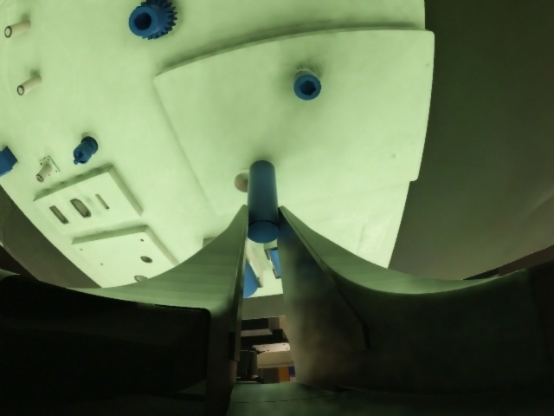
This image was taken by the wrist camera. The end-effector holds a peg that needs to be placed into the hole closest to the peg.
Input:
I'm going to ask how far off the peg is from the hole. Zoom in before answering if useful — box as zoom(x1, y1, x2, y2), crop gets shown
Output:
zoom(190, 90, 320, 220)
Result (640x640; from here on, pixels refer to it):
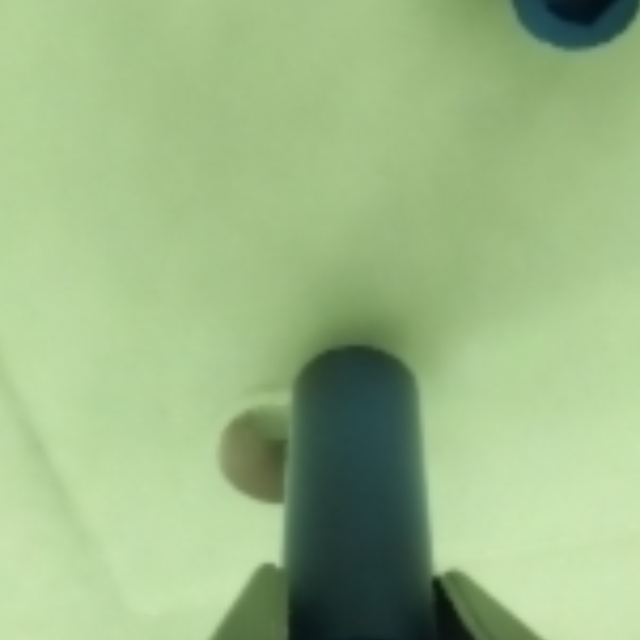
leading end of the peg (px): x=355, y=398
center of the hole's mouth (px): x=281, y=456
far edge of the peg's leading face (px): x=353, y=451
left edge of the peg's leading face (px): x=290, y=397
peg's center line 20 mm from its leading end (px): x=356, y=500
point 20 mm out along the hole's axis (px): x=275, y=563
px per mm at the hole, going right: 7.6
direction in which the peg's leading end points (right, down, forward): [-0.05, -0.67, 0.74]
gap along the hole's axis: 2.7 mm
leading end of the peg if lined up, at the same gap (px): x=280, y=469
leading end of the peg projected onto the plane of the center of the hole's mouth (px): x=355, y=385
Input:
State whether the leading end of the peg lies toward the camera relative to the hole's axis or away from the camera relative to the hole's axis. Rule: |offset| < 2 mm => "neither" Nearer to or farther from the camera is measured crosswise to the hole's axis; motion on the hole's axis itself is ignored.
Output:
toward
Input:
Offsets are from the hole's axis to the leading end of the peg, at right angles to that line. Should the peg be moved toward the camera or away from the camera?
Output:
away from the camera
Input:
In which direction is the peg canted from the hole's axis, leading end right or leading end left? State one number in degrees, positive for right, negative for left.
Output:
0
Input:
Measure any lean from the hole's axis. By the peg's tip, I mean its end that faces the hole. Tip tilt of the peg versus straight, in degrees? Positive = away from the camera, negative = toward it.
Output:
+3°
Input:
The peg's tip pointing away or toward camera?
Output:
away
